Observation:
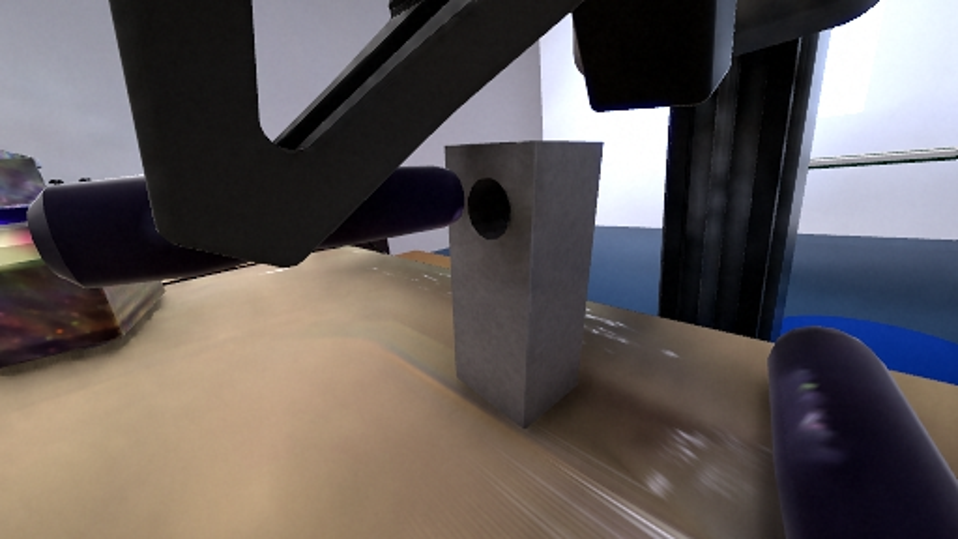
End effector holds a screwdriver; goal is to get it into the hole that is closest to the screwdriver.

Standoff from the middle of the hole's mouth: 11.4 mm
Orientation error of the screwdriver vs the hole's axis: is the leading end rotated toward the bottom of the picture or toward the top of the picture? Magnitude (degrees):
Up, 1°
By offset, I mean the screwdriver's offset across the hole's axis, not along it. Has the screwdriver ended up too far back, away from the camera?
No
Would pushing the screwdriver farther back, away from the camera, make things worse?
No
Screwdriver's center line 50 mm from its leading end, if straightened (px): (127, 236)
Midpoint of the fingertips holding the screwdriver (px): (226, 244)
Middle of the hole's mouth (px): (487, 209)
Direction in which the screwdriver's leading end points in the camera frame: [0.74, -0.25, 0.62]
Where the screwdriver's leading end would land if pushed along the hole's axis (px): (489, 191)
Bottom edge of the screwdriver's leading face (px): (456, 222)
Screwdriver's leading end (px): (451, 195)
